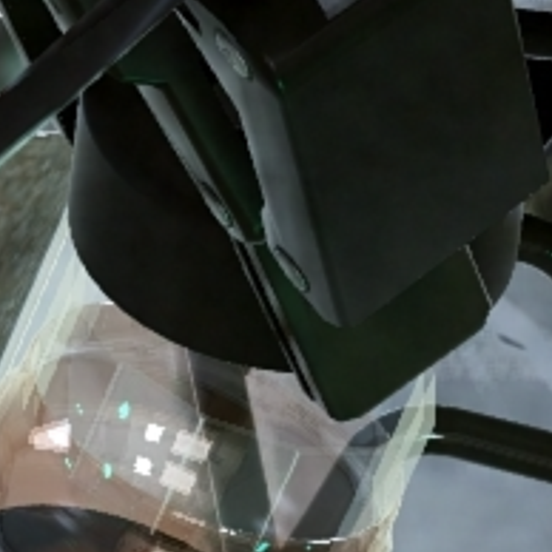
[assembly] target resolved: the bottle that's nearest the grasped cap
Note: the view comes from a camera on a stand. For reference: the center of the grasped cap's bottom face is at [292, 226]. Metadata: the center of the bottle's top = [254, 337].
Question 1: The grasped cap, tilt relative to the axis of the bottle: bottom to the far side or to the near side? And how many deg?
13 degrees to the far side

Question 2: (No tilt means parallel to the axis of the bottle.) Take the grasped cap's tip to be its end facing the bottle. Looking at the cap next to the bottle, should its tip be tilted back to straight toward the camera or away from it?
Its tip should be tilted back toward the camera.

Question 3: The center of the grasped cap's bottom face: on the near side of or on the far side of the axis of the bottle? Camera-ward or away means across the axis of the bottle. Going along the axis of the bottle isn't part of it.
far side

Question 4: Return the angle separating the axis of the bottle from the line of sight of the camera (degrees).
61

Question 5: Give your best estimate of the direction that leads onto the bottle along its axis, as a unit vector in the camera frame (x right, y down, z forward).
[-0.36, 0.80, 0.48]

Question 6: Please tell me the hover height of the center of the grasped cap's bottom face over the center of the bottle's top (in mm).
11.3

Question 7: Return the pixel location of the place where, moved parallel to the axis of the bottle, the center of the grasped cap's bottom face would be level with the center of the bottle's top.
[256, 308]

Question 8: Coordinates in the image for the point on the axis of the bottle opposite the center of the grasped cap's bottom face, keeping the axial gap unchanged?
[291, 254]
